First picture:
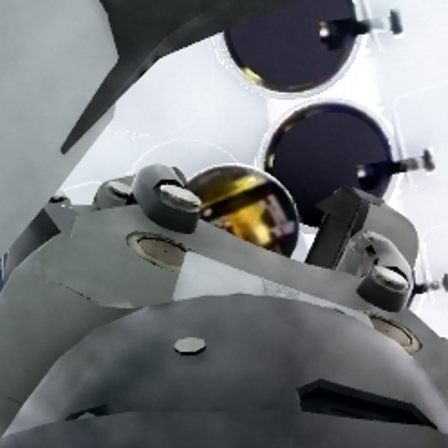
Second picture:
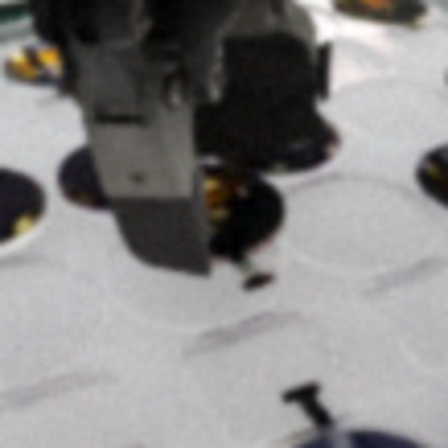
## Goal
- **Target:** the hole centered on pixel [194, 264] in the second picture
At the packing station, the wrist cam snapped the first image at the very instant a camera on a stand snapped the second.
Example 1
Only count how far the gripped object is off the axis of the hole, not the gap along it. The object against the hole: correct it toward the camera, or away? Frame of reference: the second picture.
toward the camera
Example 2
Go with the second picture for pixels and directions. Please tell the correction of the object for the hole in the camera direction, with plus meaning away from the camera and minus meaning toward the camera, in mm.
-17 mm
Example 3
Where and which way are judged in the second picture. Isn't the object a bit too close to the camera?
No
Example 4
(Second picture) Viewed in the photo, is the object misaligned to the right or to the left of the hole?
Right
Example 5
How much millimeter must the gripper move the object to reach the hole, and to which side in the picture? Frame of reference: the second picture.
3 mm to the left
